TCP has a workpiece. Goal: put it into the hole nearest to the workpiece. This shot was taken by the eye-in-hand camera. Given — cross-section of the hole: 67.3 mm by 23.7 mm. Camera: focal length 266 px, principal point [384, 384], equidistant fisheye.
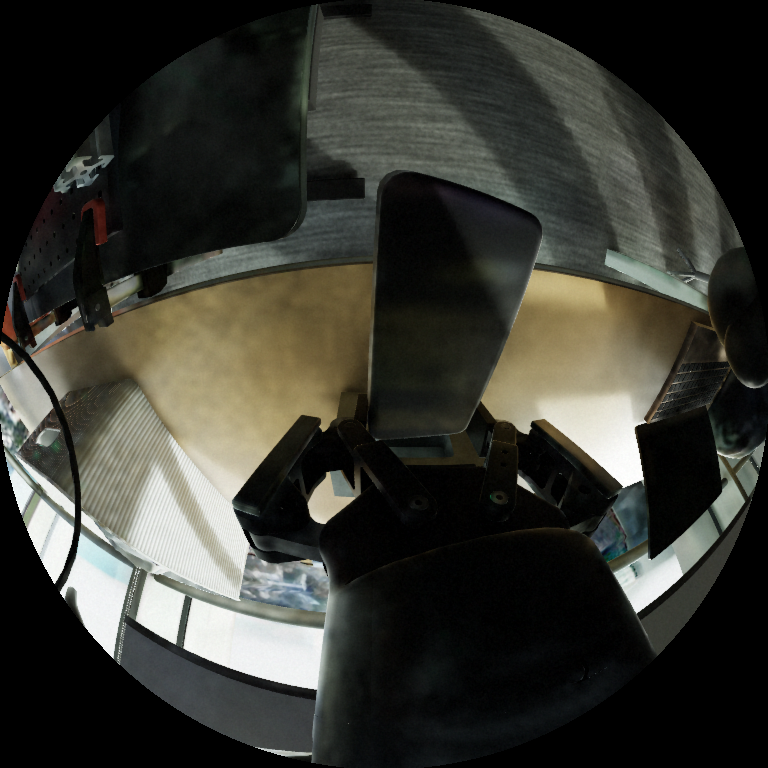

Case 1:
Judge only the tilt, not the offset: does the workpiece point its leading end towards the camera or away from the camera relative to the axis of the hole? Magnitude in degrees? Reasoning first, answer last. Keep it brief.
If it were straight, the workpiece would be seen about 45° from end-on
It's seen about 34° from end-on
Its rear end leans 45 - 34 = 11° towards the camera, so its leading end points away from the camera
Answer: 11° away
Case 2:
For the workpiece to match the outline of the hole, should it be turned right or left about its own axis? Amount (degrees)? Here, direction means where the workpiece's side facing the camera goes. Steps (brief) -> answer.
Across its leading end, its midline runs from [374, 428] to [454, 422]
Matched to the hole, that would run from [374, 425] to [455, 425]
So it's rolled about 5° right
Answer: 5° left
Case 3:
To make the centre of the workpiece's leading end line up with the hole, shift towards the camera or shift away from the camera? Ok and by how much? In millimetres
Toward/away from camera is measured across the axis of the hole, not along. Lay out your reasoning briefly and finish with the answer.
Leading end at [415, 425], hole at [406, 444]
Gap along the axis ≈ 20.6 mm
Pushed straight in, it lands at [412, 445]
Its miss has a component of 0.5 px towards the camera
Scale that way ≈ 1.07 px/mm
Offset = 0.5 / 1.07 = 0.5 mm
Answer: 0.5 mm away
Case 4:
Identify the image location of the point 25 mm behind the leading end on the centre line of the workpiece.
[421, 402]
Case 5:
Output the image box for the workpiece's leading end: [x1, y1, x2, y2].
[373, 411, 458, 441]
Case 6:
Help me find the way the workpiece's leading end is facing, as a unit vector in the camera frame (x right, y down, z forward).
[-0.04, 0.67, 0.75]
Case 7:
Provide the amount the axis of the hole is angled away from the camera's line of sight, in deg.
40
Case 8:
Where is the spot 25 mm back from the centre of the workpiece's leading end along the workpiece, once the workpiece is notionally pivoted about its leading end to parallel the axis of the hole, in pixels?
[421, 396]
